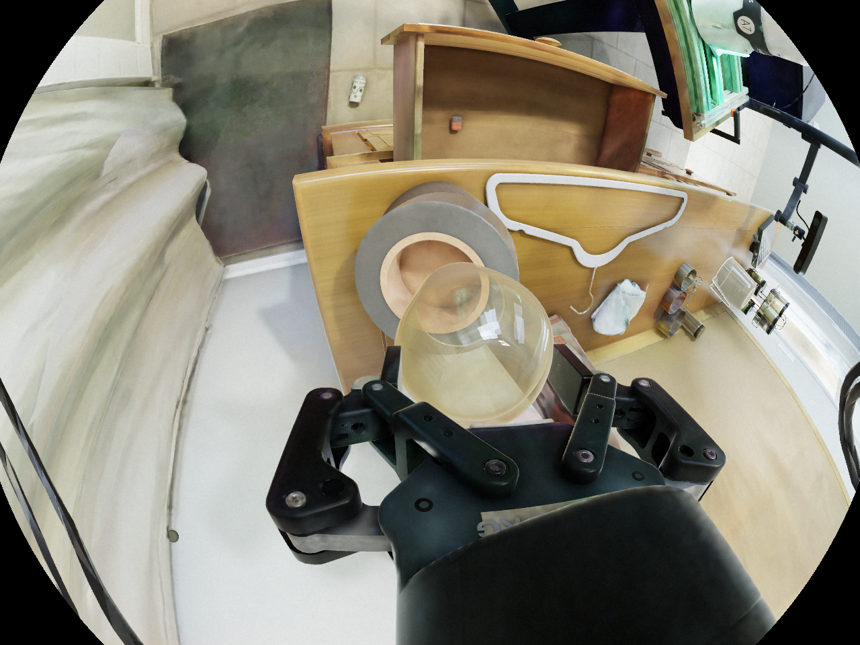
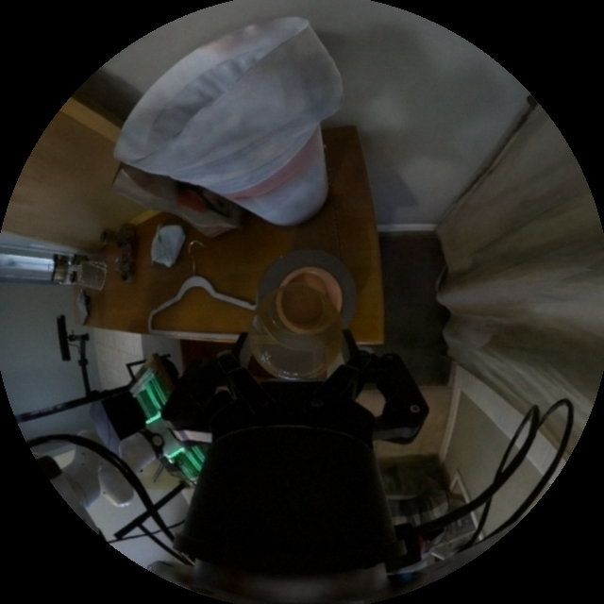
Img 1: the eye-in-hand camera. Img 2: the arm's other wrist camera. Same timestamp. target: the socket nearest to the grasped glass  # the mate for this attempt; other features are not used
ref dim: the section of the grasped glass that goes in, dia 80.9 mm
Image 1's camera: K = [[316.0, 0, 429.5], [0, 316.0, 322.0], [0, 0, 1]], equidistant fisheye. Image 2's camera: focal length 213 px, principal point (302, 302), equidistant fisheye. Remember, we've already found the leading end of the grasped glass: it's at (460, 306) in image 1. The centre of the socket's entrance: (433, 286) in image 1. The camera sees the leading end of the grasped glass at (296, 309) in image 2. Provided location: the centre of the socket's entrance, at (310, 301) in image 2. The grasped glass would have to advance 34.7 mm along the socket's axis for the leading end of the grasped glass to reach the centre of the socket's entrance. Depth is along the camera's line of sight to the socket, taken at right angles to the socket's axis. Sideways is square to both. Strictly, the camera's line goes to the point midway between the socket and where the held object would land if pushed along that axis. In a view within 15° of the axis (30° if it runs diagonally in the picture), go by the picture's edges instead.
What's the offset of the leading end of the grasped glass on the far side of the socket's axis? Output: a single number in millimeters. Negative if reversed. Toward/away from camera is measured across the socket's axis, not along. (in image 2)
-21.6

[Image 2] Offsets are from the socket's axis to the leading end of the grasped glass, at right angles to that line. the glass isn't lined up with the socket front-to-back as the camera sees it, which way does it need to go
back, away from the camera

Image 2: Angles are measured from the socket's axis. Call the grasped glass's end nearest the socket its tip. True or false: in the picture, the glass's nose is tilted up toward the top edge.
True

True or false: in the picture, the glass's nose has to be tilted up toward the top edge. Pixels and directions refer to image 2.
False

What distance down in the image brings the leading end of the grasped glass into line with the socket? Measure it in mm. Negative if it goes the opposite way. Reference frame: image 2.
-18.5

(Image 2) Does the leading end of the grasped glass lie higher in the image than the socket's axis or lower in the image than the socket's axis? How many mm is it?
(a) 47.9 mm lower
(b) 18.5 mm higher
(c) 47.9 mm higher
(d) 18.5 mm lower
d

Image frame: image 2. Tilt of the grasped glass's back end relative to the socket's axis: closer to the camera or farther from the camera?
closer

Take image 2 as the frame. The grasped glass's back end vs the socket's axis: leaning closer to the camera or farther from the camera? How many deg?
7° closer
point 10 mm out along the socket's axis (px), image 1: (430, 291)
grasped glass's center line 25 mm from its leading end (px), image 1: (464, 318)
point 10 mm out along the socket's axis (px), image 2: (312, 302)
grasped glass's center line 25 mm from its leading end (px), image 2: (296, 316)
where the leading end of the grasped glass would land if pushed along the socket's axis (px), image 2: (291, 305)
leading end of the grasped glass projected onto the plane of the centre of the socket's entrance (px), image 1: (465, 286)

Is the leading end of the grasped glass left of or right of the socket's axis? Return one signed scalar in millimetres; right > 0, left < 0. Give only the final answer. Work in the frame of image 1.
+26.3
